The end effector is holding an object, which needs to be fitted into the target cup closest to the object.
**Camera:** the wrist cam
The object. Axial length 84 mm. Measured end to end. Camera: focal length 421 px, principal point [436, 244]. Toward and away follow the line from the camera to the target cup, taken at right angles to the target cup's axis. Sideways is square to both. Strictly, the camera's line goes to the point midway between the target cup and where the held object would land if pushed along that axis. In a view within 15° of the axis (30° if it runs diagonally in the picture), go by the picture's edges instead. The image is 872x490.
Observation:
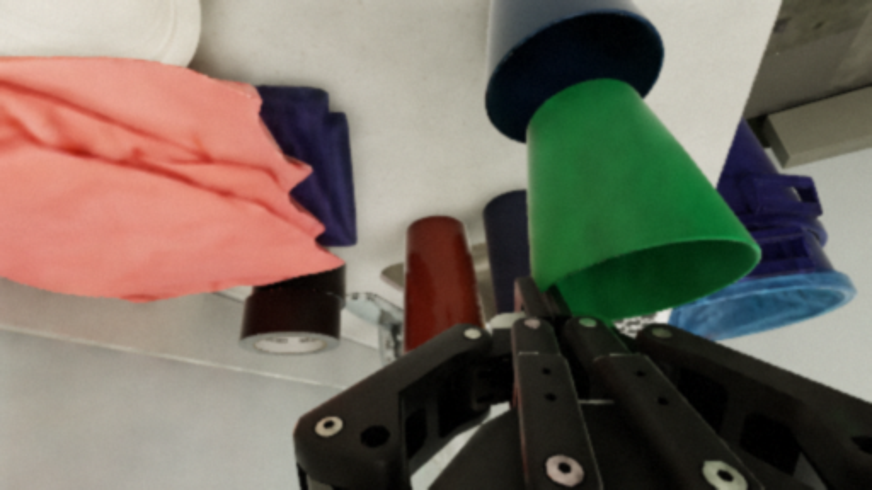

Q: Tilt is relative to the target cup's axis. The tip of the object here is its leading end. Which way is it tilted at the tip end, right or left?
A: left
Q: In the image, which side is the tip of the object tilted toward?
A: Left
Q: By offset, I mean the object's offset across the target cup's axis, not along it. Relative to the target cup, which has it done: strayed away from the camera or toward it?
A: away
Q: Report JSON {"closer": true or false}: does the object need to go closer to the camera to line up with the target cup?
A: {"closer": true}
